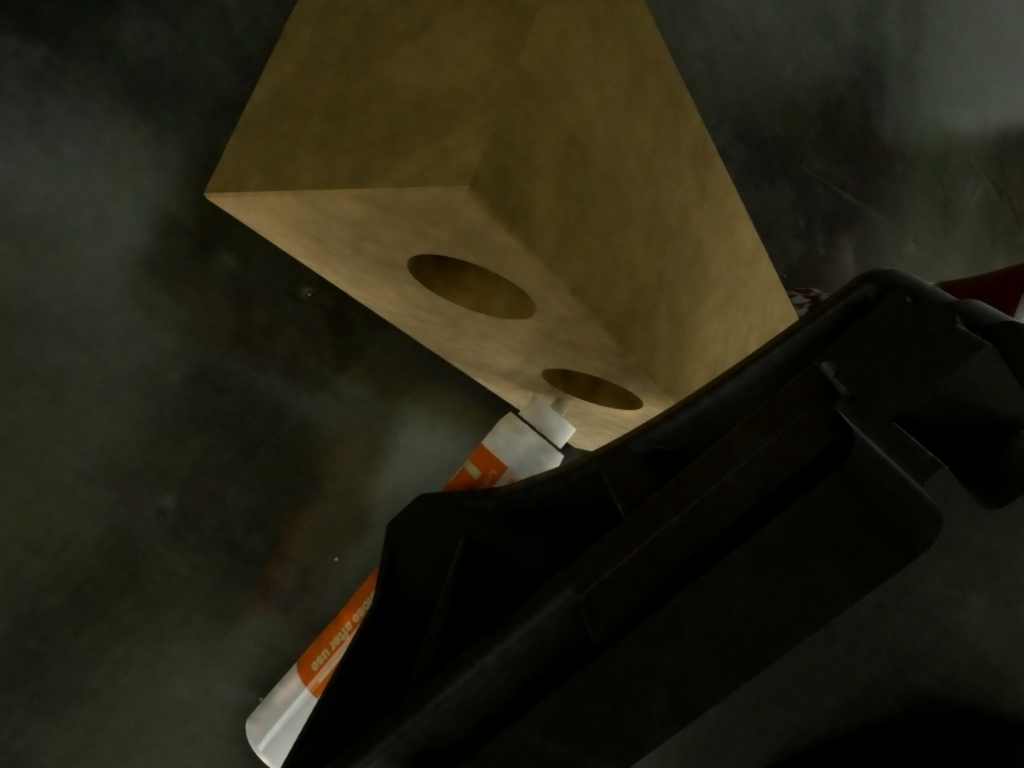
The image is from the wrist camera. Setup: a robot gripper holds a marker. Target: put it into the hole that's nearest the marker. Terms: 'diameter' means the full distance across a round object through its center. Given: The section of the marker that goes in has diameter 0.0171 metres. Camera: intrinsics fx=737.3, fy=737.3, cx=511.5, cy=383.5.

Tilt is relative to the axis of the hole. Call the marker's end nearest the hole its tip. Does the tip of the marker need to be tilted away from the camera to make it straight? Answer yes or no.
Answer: yes
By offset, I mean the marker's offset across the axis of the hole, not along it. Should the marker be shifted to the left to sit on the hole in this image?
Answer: No
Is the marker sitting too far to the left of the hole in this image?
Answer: Yes
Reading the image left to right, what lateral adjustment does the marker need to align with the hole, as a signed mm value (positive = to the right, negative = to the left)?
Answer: +5 mm
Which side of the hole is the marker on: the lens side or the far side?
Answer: the far side
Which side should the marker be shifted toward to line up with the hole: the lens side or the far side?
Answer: the lens side
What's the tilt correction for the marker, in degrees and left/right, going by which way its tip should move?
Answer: 21° left
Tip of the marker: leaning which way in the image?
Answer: Right
